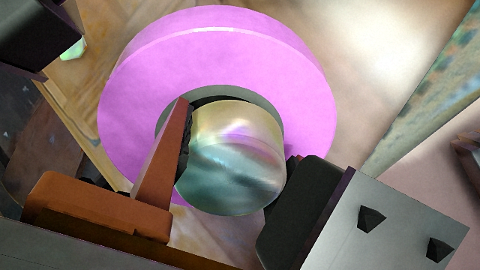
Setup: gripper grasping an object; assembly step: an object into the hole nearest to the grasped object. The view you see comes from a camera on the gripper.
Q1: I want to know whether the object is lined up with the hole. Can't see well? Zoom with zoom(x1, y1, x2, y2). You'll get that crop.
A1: zoom(90, 40, 300, 250)
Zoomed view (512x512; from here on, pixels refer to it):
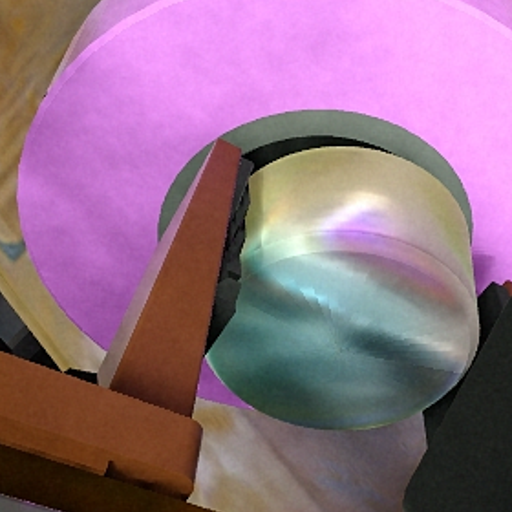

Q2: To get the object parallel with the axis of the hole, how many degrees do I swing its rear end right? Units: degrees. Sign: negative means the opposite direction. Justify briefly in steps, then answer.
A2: Leading end at x=342, y=255
20 mm back along its center line: x=337, y=337
If it were straight, that would be at x=346, y=338
The difference has a component of 8.3 px left
At about 6.08 px/mm, that's 8.3 / 6.08 = 1.4 mm
Its rear end leans asin(1.4 / 20) = 4° that way, so its leading end points right
So: +4

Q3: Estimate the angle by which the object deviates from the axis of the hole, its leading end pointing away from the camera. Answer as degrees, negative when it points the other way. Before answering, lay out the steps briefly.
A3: If it were straight, the object would be seen about 43° from end-on
It's seen about 42° from end-on
Its rear end leans 43 - 42 = 1° towards the camera, so its leading end points away from the camera
So: +1
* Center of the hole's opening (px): x=317, y=247
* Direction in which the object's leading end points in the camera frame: [0.01, -0.65, 0.76]
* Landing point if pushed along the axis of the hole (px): x=341, y=243
